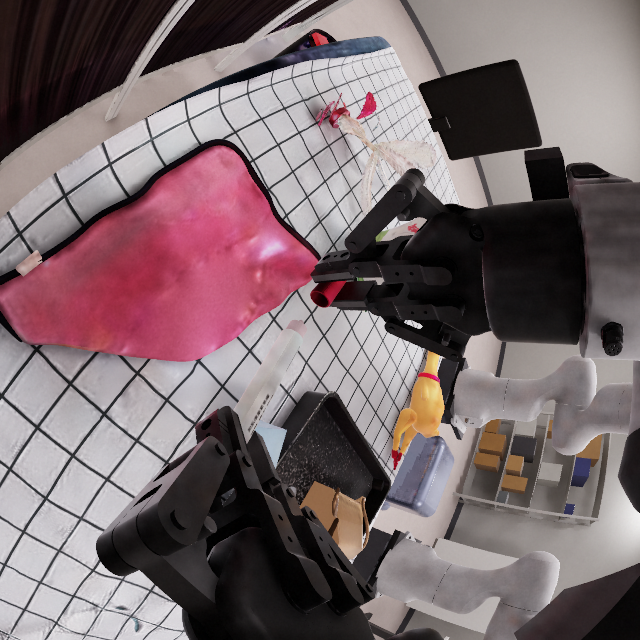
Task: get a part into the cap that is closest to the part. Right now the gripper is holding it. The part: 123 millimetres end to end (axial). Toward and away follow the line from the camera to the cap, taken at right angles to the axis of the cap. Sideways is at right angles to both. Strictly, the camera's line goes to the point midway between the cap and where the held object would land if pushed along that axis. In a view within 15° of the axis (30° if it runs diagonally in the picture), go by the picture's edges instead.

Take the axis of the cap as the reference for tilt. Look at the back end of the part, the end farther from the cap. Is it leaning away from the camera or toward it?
Toward it

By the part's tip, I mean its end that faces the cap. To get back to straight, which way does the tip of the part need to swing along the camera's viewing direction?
Toward the camera

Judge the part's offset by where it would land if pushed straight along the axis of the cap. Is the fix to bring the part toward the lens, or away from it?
Away from the lens, 2.8 mm.

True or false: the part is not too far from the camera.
True

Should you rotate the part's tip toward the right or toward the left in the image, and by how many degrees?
Toward the right, 6°

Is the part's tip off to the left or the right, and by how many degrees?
The left, 6°
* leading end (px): (301, 320)
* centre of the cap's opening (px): (319, 299)
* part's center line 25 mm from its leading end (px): (285, 348)
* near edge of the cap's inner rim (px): (323, 295)
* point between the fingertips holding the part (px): (232, 438)
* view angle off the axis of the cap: 55°
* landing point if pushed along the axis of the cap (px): (320, 297)
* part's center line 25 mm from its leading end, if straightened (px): (280, 347)
